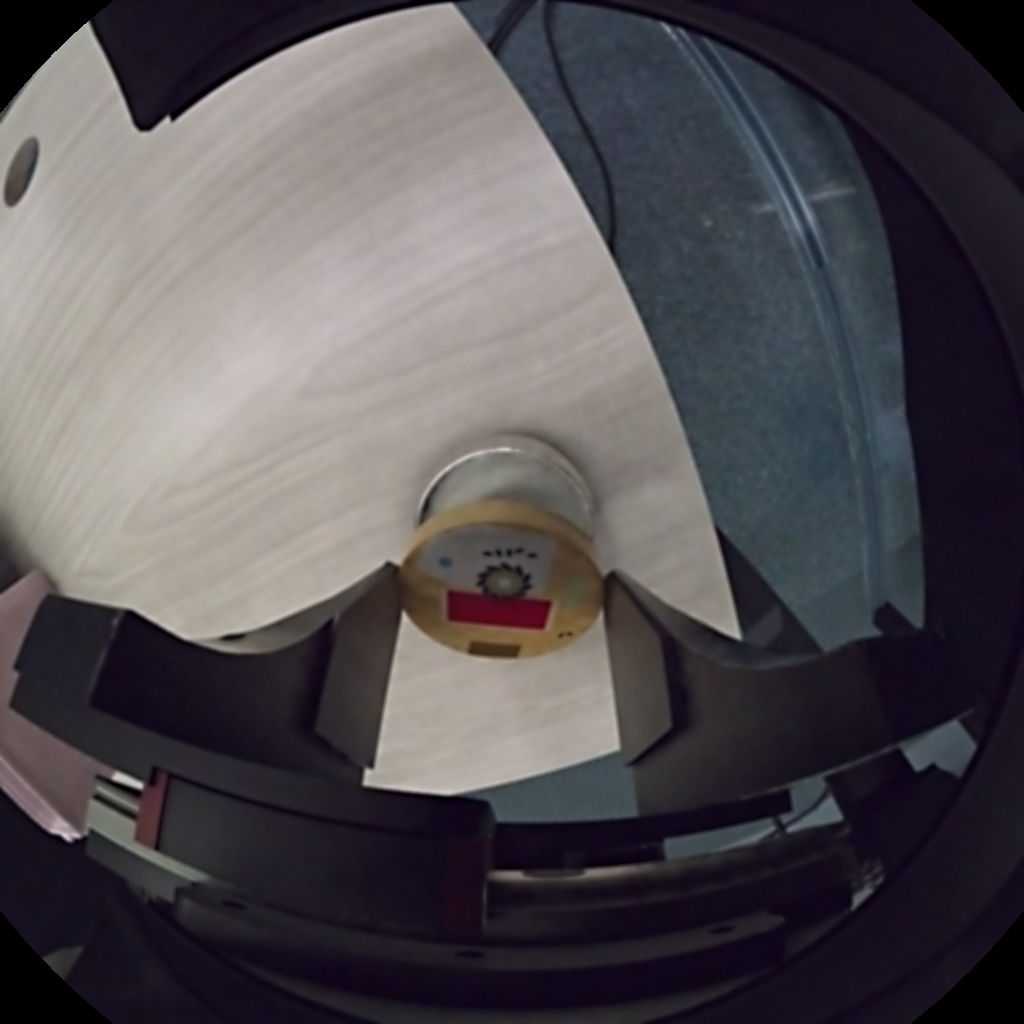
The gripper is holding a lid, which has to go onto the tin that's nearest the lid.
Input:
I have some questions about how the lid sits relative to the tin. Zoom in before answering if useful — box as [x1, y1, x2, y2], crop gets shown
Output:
[210, 340, 620, 750]
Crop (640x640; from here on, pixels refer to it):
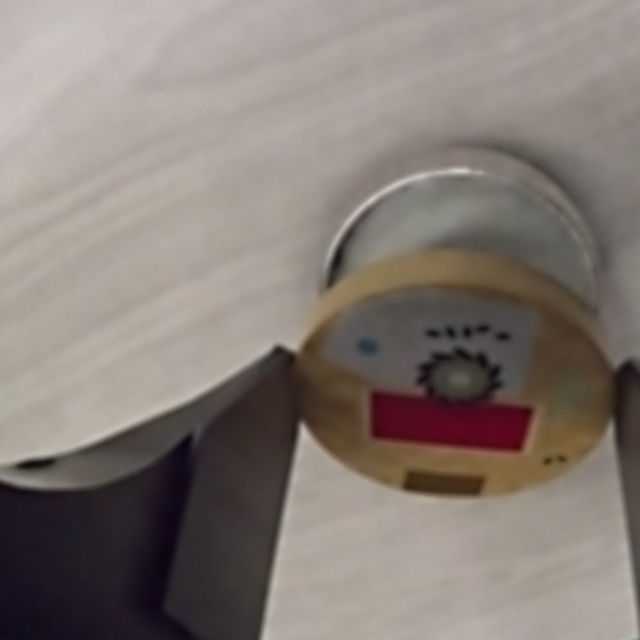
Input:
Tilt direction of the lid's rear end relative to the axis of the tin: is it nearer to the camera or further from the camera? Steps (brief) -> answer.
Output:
Leading end at (454, 378)
10 mm back along its center line: (452, 412)
If it were straight, that would be at (453, 403)
The difference has a component of 9.7 px further from the camera
At about 3.91 px/mm, that's 9.7 / 3.91 = 2.5 mm
Its rear end leans asin(2.5 / 10) = 14° that way, so its leading end points nearer to the camera
=> further
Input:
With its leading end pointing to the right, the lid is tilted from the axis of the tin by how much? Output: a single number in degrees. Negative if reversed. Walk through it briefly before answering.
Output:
Leading end at (454, 378)
10 mm back along its center line: (452, 412)
If it were straight, that would be at (453, 403)
The difference has a component of 0.9 px to the left
At about 4.8 px/mm, that's 0.9 / 4.8 = 0.2 mm
Its rear end leans asin(0.2 / 10) = 1° that way, so its leading end points to the right
=> 1
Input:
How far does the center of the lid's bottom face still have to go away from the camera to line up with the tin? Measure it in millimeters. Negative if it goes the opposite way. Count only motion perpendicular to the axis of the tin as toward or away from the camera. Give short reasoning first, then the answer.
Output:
Leading end at (454, 378), tin at (459, 305)
Gap along the axis ≈ 16.2 mm
Pushed straight on, it lands at (456, 342)
Its miss has a component of 36.5 px further from the camera
Scale that way ≈ 3.72 px/mm
Offset = 36.5 / 3.72 = 9.8 mm
=> -9.8
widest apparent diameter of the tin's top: 283 px
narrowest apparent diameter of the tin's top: 251 px
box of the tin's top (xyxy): [318, 166, 600, 421]
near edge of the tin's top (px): (465, 166)
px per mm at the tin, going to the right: 4.3
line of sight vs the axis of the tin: 26 deg
